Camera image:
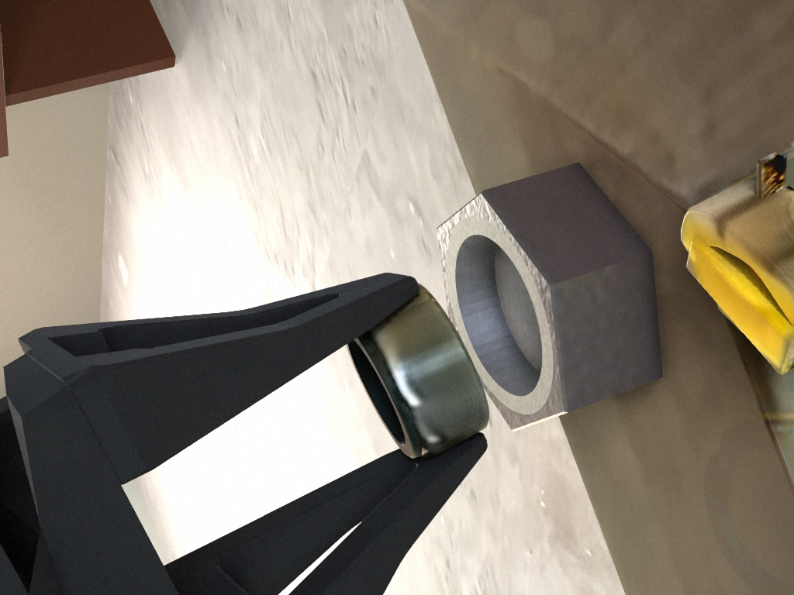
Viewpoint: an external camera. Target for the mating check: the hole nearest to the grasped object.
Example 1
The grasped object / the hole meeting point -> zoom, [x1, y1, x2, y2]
[280, 130, 630, 480]
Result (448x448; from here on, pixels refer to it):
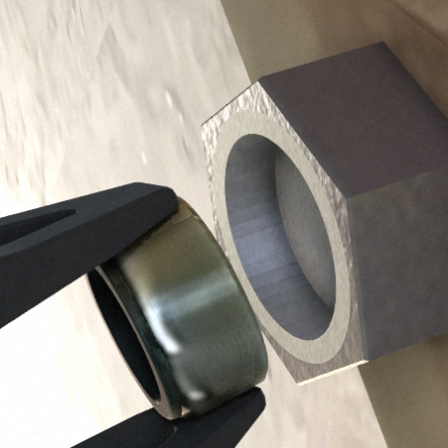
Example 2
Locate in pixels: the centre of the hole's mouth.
(277, 237)
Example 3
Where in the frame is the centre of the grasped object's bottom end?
(217, 284)
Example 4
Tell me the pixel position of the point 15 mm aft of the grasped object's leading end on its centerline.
(138, 325)
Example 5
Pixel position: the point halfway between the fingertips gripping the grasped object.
(207, 291)
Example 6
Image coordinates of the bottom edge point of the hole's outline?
(312, 340)
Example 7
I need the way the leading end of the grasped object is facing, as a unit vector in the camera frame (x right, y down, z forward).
[0.88, -0.44, 0.18]
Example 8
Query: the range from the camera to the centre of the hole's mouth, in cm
31.5 cm
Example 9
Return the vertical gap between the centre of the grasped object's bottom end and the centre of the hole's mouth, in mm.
18 mm
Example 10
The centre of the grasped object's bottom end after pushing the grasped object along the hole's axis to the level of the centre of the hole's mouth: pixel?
(309, 253)
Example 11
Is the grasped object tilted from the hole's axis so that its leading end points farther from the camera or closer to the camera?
Closer
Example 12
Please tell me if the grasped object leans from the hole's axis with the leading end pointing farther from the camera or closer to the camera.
Closer
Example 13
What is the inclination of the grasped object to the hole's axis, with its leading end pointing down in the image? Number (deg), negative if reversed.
-8
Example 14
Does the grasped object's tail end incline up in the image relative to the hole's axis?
No
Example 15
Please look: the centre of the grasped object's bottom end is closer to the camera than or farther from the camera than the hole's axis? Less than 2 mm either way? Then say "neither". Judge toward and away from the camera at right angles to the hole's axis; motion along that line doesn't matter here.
Closer
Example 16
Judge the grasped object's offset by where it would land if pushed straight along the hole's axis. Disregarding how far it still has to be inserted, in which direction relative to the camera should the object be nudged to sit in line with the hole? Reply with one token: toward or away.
away
